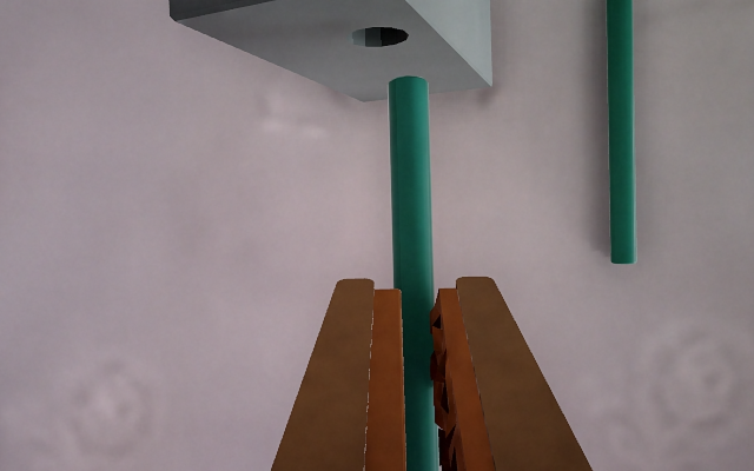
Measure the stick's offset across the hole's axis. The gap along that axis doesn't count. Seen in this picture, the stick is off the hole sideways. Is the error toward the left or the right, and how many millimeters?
Toward the right, 3.7 mm
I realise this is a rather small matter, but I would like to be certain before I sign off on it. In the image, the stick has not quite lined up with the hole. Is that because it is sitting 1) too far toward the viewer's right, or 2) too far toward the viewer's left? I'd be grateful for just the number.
1
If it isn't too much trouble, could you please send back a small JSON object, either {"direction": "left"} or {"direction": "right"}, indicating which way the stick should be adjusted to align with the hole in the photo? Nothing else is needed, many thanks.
{"direction": "left"}
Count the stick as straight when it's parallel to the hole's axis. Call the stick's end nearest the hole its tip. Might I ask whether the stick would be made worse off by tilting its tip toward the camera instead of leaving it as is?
No
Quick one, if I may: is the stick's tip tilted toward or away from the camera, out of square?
Away
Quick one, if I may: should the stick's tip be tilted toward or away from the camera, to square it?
Toward
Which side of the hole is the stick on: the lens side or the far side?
the lens side
